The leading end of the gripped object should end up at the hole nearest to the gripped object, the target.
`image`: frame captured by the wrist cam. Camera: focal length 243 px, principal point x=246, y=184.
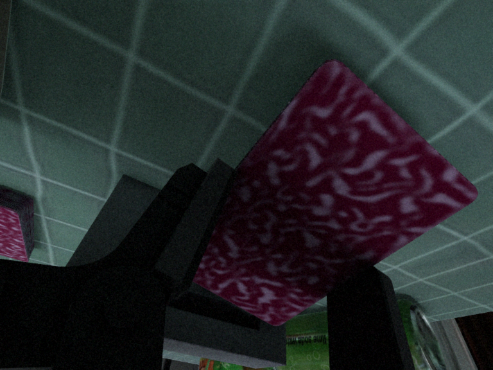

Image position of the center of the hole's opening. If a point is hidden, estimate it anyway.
x=202, y=305

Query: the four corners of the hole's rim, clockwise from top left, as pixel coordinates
x=137, y=276, x=260, y=312, x=259, y=330, x=129, y=296

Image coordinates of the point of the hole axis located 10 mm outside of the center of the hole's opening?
x=211, y=300

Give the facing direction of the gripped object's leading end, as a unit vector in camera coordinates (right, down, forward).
[-0.59, 0.67, 0.45]

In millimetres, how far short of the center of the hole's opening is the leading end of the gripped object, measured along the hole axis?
18.1 mm

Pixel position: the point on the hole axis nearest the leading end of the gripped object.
x=220, y=295

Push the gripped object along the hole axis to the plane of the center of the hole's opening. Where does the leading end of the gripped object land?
x=202, y=305

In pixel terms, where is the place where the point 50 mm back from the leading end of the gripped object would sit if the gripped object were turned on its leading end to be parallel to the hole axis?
x=301, y=251

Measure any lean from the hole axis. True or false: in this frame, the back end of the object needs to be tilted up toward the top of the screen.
False

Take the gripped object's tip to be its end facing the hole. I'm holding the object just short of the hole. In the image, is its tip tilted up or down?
Down

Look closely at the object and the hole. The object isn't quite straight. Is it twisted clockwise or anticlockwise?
clockwise

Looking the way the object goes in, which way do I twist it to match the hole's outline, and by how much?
Counterclockwise, 10°

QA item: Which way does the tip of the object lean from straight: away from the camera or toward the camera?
The tip leans 12° toward the camera.

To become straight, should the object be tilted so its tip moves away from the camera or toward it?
It should be tilted so its tip moves away from the camera.
